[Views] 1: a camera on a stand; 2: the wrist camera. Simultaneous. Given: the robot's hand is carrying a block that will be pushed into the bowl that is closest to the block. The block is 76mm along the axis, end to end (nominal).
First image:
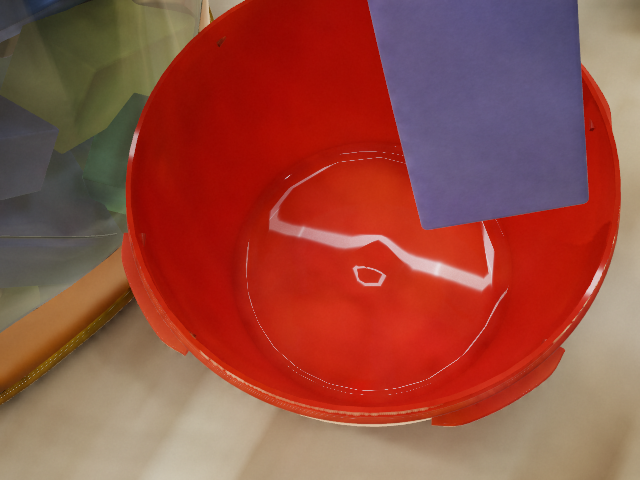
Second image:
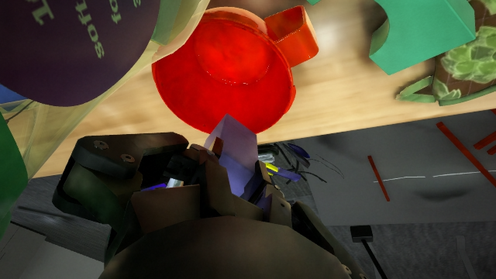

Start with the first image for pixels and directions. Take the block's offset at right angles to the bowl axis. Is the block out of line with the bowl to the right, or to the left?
right
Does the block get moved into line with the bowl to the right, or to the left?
left
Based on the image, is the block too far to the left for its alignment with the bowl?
No
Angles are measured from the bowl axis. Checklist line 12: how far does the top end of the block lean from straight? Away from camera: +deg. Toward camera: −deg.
20°
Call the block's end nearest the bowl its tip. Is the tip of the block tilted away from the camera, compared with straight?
No
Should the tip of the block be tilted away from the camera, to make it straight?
Yes
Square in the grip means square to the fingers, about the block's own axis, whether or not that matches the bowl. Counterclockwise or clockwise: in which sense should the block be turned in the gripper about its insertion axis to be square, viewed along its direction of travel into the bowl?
Counterclockwise
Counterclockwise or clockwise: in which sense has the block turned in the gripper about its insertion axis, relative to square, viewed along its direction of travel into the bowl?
Clockwise
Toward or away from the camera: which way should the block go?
Away from the camera
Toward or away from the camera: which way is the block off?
Toward the camera
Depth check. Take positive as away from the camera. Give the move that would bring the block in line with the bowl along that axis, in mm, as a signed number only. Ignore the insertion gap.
+12.0
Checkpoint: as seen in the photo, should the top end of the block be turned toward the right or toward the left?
right
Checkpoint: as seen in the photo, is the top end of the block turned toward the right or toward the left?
left
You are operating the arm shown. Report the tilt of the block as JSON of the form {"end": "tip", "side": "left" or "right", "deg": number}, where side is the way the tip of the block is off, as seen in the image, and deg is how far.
{"end": "tip", "side": "right", "deg": 14}
